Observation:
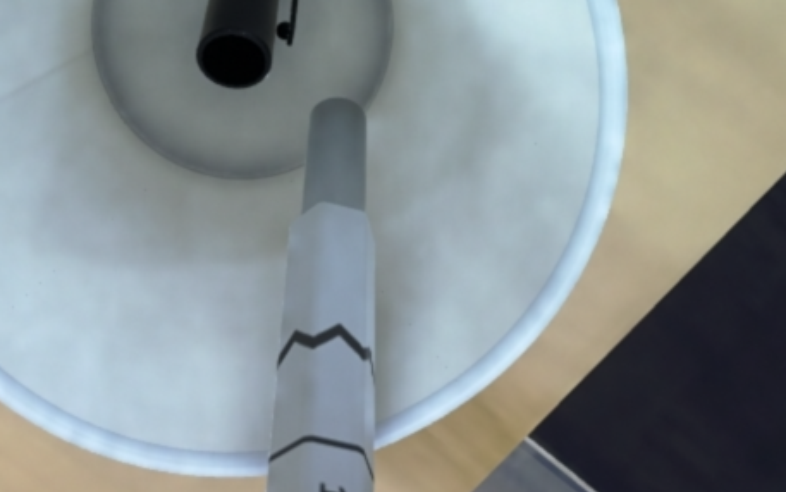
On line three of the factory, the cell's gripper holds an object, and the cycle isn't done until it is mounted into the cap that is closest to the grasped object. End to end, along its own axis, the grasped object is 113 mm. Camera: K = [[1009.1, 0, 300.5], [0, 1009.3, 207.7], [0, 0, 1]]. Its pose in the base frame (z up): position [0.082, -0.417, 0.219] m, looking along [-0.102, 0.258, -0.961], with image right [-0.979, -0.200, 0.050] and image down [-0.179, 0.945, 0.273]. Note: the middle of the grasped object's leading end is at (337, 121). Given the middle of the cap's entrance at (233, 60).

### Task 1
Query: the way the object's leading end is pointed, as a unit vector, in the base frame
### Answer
[-0.02, -0.41, -0.91]
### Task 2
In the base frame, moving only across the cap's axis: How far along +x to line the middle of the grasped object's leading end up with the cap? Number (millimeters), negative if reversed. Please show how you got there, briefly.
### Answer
Move right ≈ -17.4 mm, along [-1.00, -0.08, 0.05]
Move farther from the camera ≈ 0.2 mm, along [-0.10, 0.84, -0.53]
x: -17.4 × -1.0 + 0.2 × -0.1 = 17.4 mm
=> 17.4
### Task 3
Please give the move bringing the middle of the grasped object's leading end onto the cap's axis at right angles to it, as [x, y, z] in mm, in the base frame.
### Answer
[17.3, 1.6, -1.0]
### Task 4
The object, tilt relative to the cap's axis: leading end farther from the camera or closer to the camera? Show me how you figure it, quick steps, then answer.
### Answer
Leading end at (337, 121)
50 mm back along its center line: (326, 365)
If it were straight, that would be at (321, 402)
The difference has a component of 33.5 px closer to the camera
At about 4.66 px/mm, that's 33.5 / 4.66 = 7.2 mm
Its tail end leans asin(7.2 / 50) = 8° that way, so its leading end points farther from the camera
=> farther
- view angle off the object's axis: 34°
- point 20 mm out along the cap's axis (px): (219, 146)
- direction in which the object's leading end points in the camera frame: [0.05, -0.63, 0.77]
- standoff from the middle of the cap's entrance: 11.8 mm
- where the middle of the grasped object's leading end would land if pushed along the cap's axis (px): (340, 72)
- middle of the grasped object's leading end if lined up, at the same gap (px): (225, 109)
